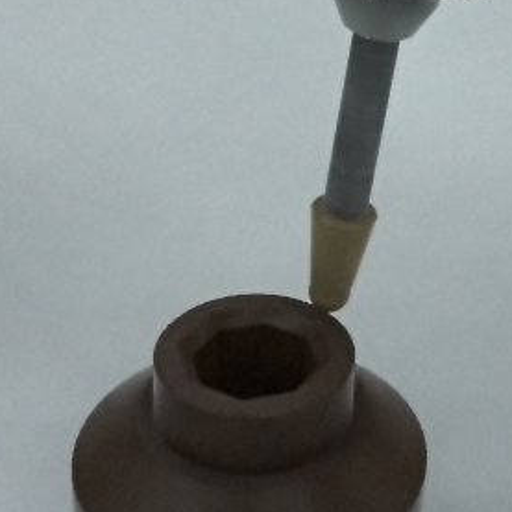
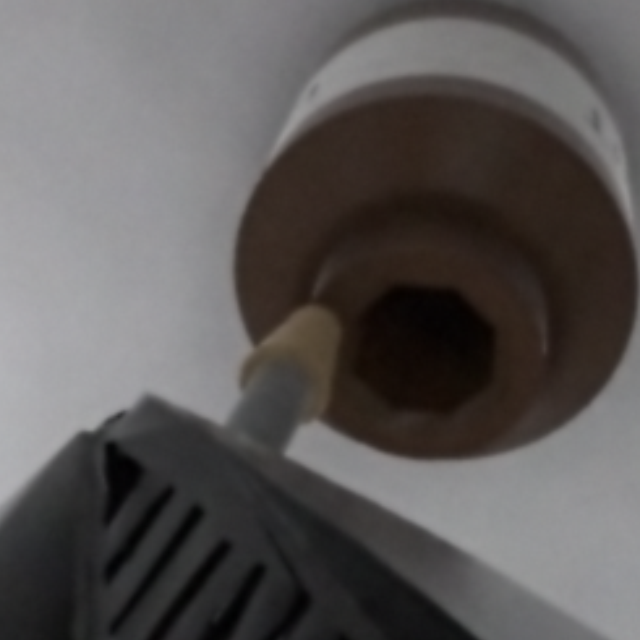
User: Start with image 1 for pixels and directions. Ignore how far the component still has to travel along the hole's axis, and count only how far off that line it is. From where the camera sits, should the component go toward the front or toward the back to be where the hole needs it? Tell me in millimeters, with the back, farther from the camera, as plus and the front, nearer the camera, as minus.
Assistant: -6 mm
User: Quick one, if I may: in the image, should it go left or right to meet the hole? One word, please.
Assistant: left
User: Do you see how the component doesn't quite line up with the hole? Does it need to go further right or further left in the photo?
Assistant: It needs to go further left.
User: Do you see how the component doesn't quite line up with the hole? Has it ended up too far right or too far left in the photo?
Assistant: It's ended up too far right.
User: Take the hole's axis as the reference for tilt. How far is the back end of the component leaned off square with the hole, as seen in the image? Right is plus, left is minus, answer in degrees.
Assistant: 6°
